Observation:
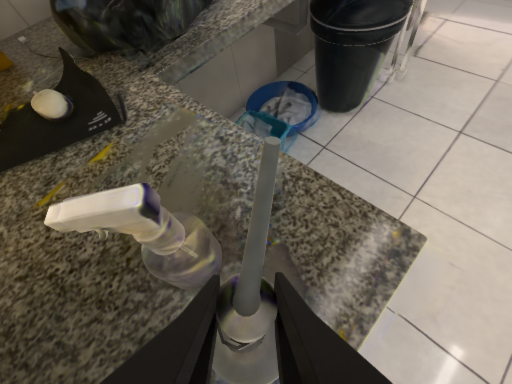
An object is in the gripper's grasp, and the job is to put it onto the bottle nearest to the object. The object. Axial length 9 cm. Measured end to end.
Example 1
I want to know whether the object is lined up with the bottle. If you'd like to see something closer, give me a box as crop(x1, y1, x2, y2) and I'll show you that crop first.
crop(170, 230, 310, 370)
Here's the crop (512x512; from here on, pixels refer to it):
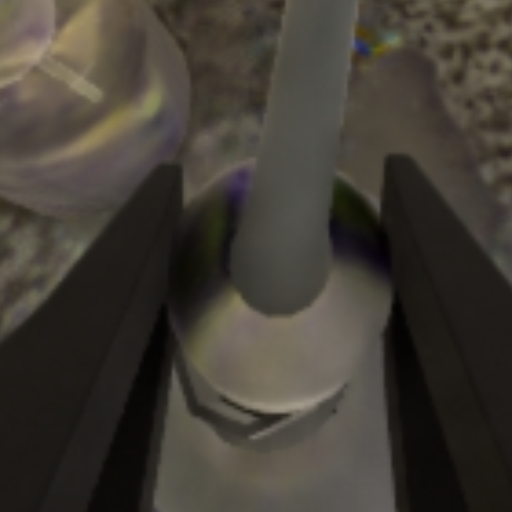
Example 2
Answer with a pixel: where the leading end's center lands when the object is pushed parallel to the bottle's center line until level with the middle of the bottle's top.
[284, 299]
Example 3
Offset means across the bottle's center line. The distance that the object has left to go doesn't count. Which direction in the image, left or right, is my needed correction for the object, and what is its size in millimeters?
Left, 5 mm
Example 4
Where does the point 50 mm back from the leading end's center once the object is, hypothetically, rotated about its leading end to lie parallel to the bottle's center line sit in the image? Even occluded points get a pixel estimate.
[177, 231]
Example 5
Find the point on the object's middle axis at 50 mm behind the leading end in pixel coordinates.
[283, 198]
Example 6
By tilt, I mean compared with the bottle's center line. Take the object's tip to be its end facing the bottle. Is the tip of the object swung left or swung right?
It's swung left.
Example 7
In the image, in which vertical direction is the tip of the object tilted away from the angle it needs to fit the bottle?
Down
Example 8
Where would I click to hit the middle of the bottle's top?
[245, 345]
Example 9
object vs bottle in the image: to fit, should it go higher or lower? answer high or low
low
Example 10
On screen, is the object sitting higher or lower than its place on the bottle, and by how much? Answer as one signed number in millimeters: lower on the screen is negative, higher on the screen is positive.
+5 mm
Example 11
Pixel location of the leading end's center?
[279, 296]
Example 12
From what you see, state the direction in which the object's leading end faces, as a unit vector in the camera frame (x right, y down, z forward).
[-0.04, 0.56, 0.83]
